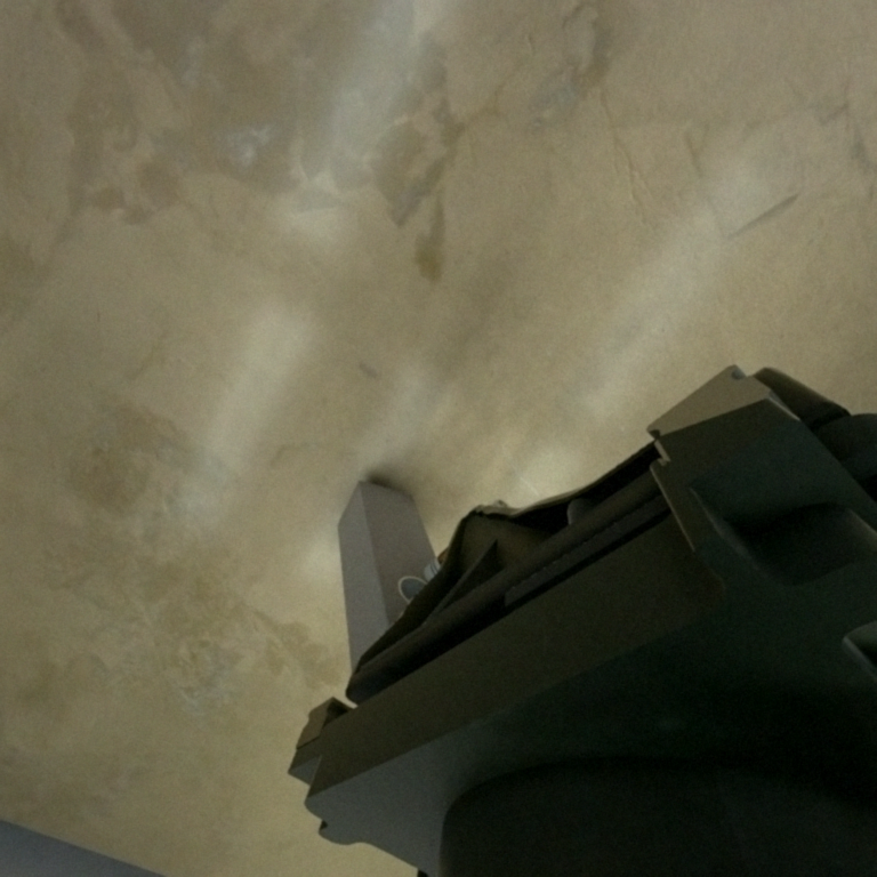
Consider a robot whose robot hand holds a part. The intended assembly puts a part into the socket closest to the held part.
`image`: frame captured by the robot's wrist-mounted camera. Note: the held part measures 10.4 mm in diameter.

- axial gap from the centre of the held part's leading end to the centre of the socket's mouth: 5 mm
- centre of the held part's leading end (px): (433, 578)

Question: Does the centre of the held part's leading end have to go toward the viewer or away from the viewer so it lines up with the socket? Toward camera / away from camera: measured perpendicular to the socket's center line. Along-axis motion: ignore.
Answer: toward

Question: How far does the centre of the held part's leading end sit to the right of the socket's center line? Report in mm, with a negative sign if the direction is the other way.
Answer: 3
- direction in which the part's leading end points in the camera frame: [-0.65, 0.71, 0.27]

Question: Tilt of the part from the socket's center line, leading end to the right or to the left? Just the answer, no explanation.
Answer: left

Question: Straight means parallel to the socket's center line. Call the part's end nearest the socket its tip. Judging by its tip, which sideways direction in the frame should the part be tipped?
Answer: Right
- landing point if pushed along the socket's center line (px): (428, 587)
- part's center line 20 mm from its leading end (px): (466, 546)
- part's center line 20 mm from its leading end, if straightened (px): (456, 540)
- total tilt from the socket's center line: 14 deg
